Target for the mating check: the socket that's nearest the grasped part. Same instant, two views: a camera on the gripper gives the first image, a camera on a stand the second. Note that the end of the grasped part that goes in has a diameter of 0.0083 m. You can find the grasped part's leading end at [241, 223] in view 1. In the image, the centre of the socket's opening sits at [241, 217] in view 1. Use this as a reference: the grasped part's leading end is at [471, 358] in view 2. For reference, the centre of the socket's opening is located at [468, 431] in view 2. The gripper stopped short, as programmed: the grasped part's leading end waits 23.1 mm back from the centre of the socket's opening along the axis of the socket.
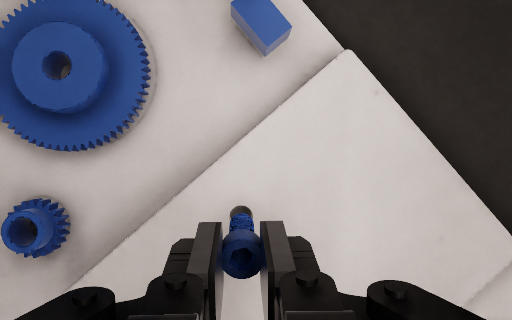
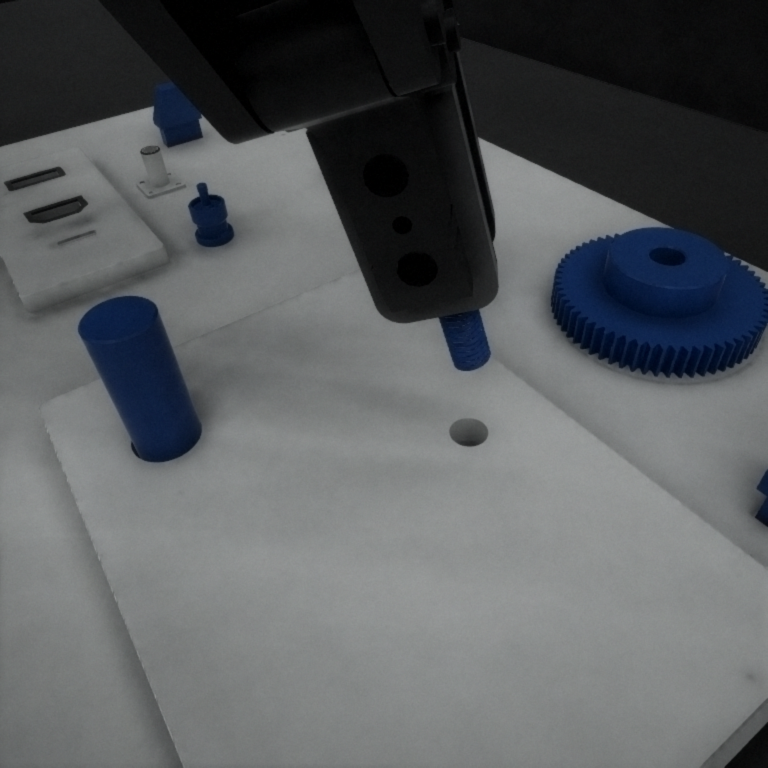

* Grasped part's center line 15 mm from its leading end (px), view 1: [241, 241]
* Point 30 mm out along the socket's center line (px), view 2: [474, 332]
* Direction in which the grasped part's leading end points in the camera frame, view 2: [0.32, 0.72, 0.61]
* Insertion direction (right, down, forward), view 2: [0.05, 0.73, 0.69]
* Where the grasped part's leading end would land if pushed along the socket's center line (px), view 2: [467, 431]
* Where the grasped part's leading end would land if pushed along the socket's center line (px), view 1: [241, 217]
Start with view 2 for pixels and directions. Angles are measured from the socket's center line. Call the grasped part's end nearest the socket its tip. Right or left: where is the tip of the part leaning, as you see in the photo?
right
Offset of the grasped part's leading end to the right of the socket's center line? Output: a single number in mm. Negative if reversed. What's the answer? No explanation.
-0.2
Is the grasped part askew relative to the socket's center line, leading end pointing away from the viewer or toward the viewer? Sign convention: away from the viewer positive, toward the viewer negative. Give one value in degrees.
-1
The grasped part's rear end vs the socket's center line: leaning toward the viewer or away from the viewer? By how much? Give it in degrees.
Away, 1°
